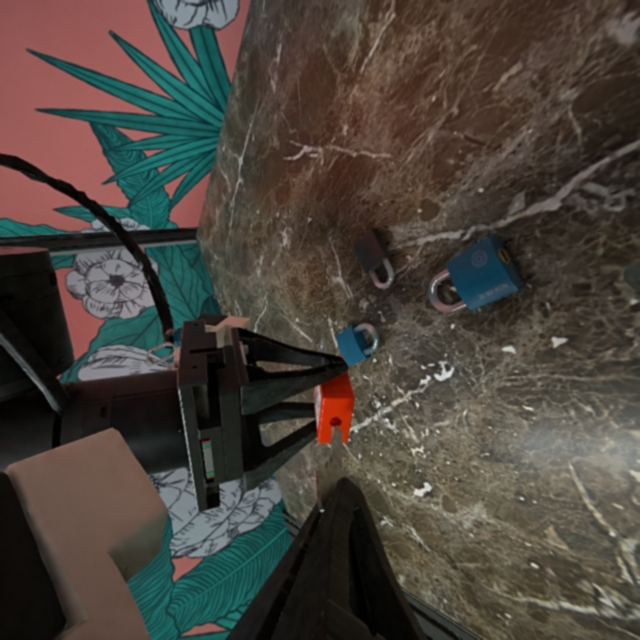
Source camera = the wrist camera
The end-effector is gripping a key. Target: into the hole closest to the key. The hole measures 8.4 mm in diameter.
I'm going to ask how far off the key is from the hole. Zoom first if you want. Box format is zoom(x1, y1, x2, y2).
zoom(300, 380, 400, 480)
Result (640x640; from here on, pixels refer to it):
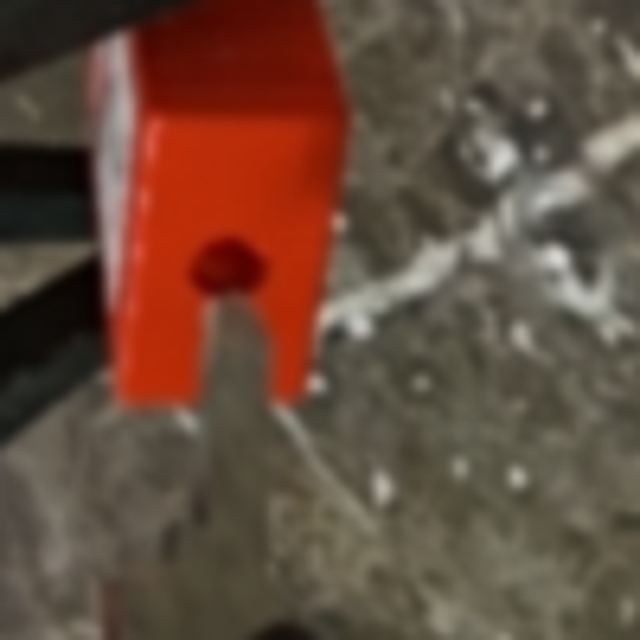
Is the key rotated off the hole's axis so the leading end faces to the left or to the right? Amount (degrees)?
right, 9°
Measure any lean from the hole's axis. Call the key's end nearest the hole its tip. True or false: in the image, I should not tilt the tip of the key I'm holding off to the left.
False
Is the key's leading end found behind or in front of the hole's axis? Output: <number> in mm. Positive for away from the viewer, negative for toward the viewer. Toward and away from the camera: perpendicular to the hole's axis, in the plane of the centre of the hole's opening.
-5.6
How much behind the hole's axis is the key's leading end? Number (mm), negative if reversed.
-5.6
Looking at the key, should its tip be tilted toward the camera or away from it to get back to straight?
toward
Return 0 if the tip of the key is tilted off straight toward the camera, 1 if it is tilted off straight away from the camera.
1
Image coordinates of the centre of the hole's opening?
(230,268)
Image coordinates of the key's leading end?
(239,304)
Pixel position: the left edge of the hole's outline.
(188,276)
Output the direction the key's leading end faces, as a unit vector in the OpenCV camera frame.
[0.09, -0.36, 0.93]
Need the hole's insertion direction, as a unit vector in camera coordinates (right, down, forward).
[-0.09, -0.45, 0.89]
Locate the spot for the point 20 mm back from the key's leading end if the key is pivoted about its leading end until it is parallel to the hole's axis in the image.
(273,490)
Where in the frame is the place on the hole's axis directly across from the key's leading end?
(245,347)
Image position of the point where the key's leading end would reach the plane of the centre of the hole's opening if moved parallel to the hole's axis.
(225,226)
